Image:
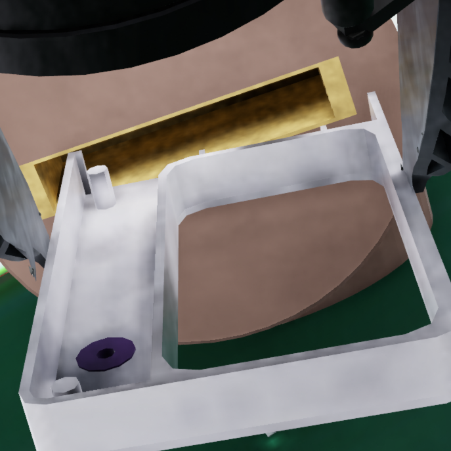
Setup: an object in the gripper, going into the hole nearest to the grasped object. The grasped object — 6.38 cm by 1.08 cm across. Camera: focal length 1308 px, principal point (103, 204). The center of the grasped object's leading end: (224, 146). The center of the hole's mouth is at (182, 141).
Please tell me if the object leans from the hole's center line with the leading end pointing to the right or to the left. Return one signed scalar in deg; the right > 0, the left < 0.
1
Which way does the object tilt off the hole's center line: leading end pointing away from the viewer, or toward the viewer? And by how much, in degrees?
toward, 1°
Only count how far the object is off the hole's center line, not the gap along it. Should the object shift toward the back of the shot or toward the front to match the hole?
Toward the back
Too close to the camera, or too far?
Too close.
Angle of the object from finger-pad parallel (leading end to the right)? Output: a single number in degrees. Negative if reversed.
0
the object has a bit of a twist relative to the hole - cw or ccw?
cw
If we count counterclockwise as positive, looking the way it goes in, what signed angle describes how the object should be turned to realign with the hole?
8°
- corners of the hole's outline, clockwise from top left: (33, 164), (318, 66), (335, 117), (54, 212)
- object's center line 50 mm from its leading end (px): (232, 256)
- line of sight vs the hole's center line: 21°
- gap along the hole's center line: 13.4 mm
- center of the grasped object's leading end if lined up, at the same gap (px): (183, 164)
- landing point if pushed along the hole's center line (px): (221, 124)
